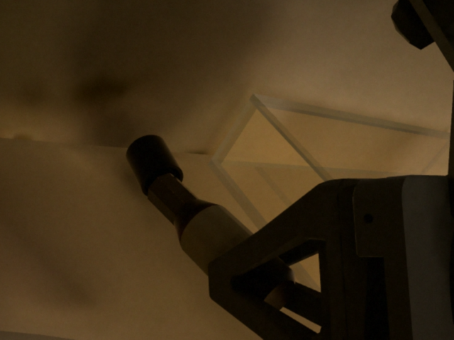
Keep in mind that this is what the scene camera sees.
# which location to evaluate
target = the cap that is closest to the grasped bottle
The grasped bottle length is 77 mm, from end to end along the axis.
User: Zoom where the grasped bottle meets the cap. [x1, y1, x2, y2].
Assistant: [80, 120, 250, 290]
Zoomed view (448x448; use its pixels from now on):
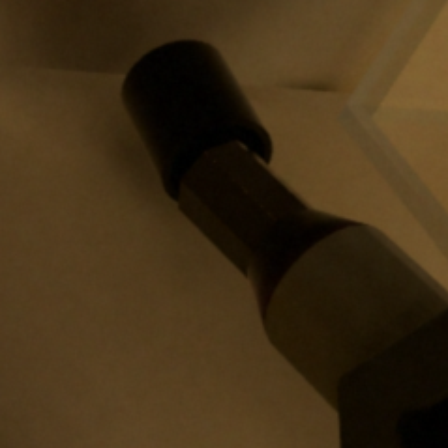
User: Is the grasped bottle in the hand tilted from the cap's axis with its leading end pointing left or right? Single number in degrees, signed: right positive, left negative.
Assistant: -13.7
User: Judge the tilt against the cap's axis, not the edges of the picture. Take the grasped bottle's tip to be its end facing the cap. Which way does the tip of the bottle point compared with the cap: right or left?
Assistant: Left
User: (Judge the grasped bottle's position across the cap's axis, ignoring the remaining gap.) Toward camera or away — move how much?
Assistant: 4.6 mm away from the camera.
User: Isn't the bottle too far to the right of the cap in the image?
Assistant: No
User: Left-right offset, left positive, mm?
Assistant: 1.6 mm
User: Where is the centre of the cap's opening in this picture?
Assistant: (217, 163)
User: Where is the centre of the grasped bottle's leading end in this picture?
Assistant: (216, 180)
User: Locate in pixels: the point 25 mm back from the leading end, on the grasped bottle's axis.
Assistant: (303, 264)
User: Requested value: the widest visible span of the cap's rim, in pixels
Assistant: 101
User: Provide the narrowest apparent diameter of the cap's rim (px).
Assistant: 67
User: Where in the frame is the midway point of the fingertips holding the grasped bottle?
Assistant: (402, 412)
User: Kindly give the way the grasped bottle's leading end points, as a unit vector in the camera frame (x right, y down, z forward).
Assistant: [-0.63, -0.54, 0.56]
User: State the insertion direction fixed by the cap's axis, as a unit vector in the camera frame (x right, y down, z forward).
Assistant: [-0.42, -0.64, 0.64]
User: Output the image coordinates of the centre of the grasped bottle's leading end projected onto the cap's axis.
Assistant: (233, 191)
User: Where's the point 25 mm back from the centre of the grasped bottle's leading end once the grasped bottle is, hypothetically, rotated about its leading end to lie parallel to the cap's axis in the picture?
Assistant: (270, 281)
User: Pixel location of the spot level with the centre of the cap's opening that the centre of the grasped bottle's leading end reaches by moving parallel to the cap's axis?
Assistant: (201, 152)
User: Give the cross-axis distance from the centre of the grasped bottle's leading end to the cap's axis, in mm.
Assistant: 4.9
